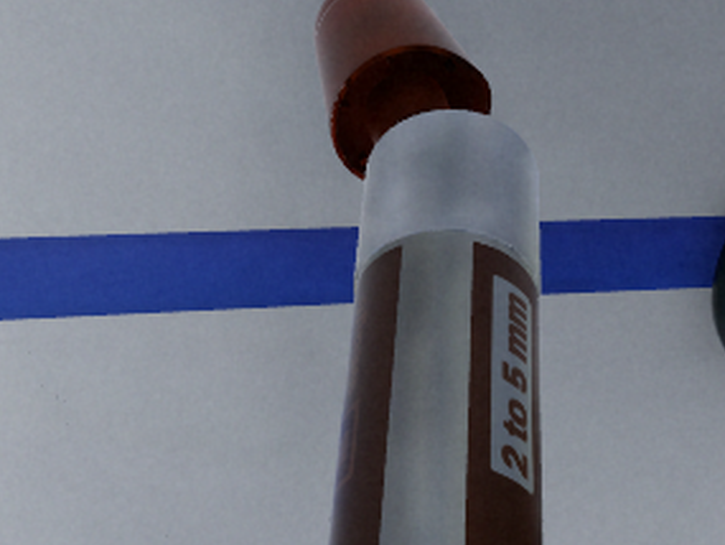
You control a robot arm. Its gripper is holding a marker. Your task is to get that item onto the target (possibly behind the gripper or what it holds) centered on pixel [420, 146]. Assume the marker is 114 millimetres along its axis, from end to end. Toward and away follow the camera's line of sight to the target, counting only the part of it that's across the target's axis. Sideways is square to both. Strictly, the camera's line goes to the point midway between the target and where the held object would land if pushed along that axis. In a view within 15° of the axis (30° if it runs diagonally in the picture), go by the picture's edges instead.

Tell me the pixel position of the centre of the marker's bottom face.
(451, 177)
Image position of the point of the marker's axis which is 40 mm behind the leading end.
(437, 508)
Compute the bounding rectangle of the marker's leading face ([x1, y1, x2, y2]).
[366, 107, 538, 238]
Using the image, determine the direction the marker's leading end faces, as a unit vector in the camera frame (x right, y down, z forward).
[0.06, -0.80, 0.59]
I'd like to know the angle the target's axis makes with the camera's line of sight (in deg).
34°
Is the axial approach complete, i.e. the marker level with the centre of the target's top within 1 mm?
no
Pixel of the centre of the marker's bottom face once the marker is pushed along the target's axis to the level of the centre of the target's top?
(430, 129)
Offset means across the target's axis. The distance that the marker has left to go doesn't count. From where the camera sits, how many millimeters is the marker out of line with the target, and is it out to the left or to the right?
1.8 mm, to the right
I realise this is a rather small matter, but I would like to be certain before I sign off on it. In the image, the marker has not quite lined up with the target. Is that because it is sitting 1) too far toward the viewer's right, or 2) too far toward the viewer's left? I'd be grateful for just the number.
1
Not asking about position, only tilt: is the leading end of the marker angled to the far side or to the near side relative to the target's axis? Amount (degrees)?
near side, 3°
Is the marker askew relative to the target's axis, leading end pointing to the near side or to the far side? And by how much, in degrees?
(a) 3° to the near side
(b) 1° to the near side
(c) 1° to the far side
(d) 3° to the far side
a
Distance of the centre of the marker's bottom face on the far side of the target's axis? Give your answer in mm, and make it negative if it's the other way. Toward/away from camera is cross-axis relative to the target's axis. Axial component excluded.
-1.4
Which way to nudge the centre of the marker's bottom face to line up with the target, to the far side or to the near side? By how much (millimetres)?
far side, 1.4 mm
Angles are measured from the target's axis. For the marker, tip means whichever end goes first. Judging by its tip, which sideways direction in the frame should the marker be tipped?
Left
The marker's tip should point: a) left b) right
a
